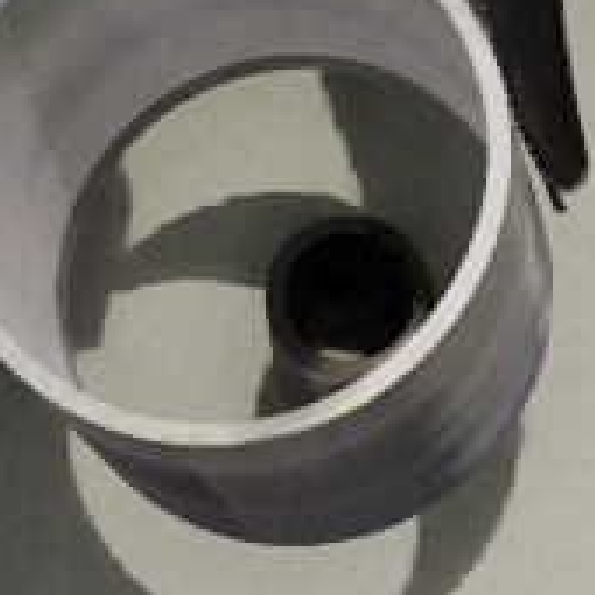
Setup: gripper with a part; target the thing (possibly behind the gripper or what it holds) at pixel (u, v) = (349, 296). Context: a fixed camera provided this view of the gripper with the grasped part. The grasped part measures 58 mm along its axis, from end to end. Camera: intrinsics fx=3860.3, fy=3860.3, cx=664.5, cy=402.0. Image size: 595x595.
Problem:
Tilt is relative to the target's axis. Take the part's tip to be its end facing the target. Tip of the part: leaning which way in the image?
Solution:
Right

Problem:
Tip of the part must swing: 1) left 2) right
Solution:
1

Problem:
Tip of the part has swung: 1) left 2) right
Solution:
2

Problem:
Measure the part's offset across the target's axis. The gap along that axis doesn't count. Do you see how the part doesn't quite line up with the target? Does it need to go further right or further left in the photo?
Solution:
It needs to go further right.

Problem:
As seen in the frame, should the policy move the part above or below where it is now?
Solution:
Above

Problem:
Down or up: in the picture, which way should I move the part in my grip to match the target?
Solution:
up

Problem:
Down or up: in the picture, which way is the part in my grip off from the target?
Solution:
down
